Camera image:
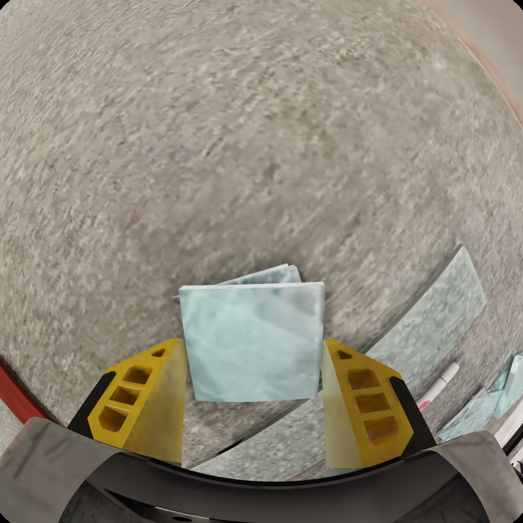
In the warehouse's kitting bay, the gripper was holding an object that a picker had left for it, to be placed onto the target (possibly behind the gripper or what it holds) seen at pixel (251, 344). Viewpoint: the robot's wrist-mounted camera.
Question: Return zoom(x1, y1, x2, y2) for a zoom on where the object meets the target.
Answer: zoom(130, 200, 450, 520)
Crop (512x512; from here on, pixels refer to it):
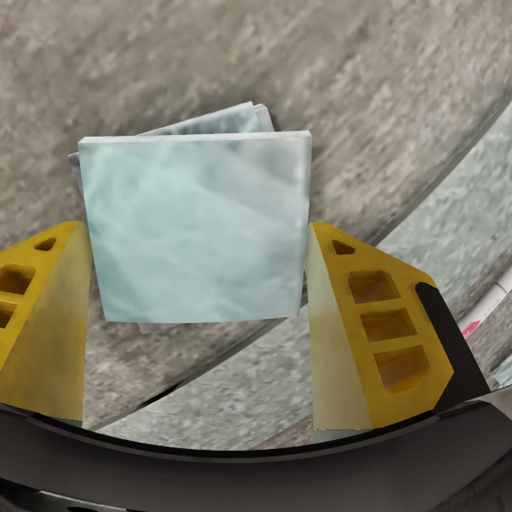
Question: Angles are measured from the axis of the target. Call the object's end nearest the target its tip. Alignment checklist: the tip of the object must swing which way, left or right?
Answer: left
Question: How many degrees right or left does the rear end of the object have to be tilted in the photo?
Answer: 6° right.
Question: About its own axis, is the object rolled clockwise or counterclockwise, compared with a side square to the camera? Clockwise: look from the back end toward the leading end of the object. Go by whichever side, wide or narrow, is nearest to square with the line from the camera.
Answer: Counterclockwise
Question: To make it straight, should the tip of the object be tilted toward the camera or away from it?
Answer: The tip should be tilted 6° away from the camera.
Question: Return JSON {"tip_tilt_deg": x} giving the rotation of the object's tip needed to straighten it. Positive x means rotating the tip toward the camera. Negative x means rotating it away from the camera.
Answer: {"tip_tilt_deg": -6}
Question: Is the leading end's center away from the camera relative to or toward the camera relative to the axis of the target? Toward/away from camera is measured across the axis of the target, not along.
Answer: Toward
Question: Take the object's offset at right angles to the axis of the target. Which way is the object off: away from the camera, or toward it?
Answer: toward
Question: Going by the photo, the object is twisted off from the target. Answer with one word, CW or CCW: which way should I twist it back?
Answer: CCW
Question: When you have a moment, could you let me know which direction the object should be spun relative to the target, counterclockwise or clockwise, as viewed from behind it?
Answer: Counterclockwise
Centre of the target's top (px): (194, 231)
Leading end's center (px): (196, 236)
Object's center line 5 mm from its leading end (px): (195, 245)
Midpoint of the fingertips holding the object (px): (194, 233)
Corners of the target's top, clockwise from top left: (65, 155), (259, 97), (309, 288), (142, 334)
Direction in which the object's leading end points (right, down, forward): [0.05, -0.20, 0.98]
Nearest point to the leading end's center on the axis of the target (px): (195, 247)
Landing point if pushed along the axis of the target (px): (196, 221)
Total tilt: 8°
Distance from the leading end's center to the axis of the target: 3.8 mm
